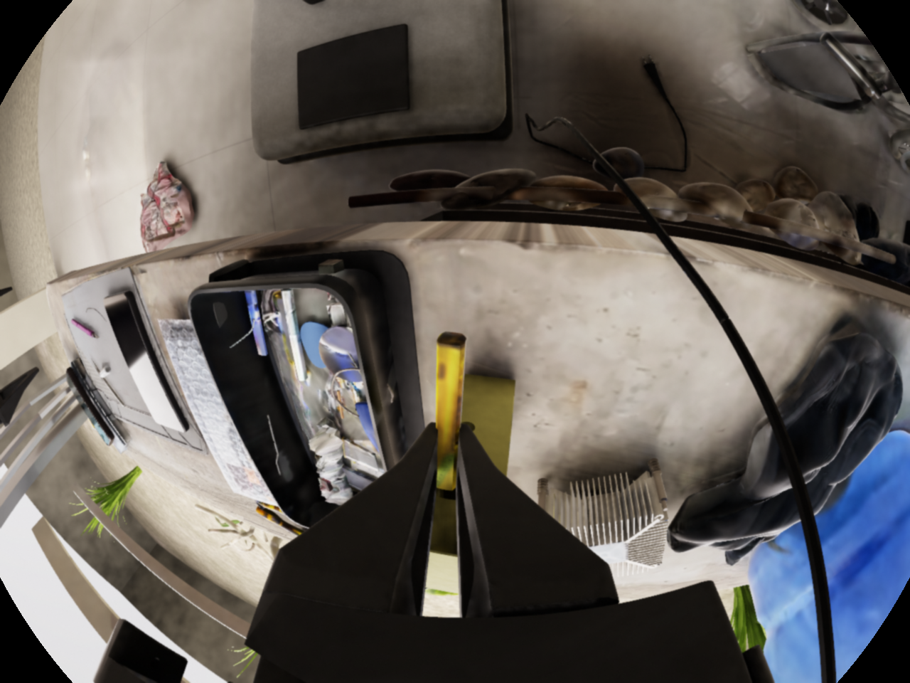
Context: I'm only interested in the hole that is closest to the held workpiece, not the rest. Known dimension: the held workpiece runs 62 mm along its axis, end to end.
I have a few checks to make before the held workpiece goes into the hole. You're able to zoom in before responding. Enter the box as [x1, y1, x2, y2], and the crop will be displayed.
[400, 410, 500, 510]
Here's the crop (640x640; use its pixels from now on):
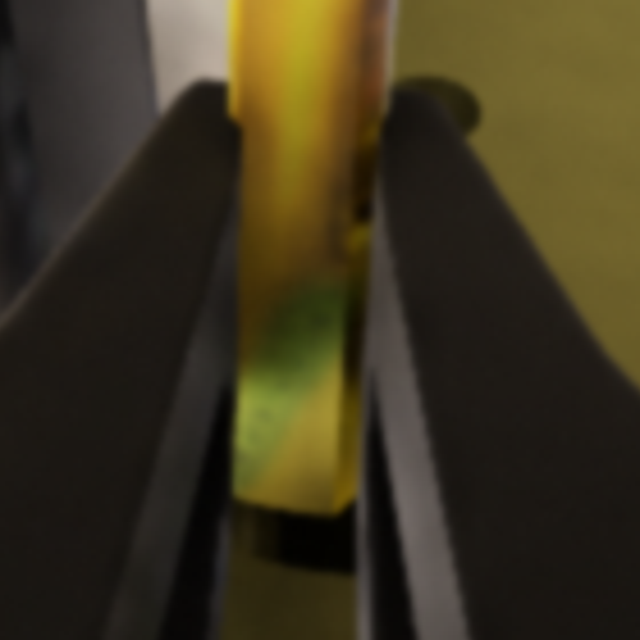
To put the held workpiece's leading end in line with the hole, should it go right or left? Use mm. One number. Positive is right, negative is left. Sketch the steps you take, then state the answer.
Leading end at (294, 477), hole at (321, 520)
Gap along the axis ≈ 2.0 mm
Pushed straight in, it lands at (294, 497)
Its miss has a component of 27.5 px left
Scale that way ≈ 17.37 px/mm
Offset = 27.5 / 17.37 = 1.6 mm
Answer: 1.6
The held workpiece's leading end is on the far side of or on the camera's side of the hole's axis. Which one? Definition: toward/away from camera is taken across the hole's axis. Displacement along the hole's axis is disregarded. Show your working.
Leading end at (294, 477), hole at (321, 520)
Gap along the axis ≈ 2.0 mm
Pushed straight in, it lands at (294, 497)
Its miss has a component of 21.4 px away from the camera
Scale that way ≈ 13.16 px/mm
Offset = 21.4 / 13.16 = 1.6 mm
Answer: Far side
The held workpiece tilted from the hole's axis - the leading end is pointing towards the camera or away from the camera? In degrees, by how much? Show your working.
If it were straight, the held workpiece would be seen about 39° from end-on
It's seen about 38° from end-on
Its tail end leans 39 - 38 = 1° towards the camera, so its leading end points away from the camera
Answer: Away, 1 degree
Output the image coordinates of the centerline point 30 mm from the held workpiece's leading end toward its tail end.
(309, 103)
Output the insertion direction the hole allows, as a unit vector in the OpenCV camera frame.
[-0.03, 0.88, 0.47]
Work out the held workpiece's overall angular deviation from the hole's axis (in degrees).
1 degree
